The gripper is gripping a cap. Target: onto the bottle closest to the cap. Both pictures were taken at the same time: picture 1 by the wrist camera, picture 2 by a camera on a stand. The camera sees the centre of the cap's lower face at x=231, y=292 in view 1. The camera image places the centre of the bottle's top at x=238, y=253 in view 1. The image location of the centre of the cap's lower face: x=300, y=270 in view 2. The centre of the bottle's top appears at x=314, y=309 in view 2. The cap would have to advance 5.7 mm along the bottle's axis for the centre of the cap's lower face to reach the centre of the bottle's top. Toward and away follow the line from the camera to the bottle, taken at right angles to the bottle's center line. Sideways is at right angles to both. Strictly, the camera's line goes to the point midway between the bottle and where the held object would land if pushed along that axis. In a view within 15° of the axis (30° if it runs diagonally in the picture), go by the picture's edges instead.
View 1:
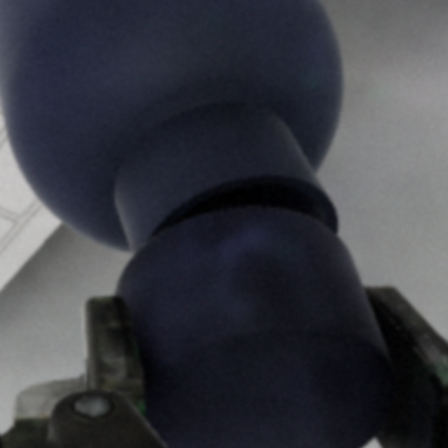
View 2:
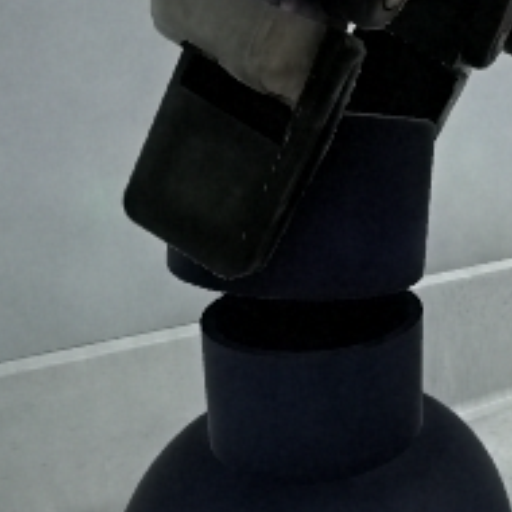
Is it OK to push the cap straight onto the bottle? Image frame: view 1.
Not yet. Tilt the cap's rear end 7° to the right and 4° further from the camera, pivoting on its leading end. Move the cap 3.9 mm to the right and 2.7 mm nearer to the camera. Then push it straight on.
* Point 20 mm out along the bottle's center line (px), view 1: x=276, y=336
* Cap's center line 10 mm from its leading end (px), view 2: x=303, y=212
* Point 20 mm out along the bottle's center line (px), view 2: x=310, y=194
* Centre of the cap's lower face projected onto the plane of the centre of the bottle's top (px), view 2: x=301, y=300
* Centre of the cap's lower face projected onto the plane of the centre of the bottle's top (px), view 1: x=222, y=269
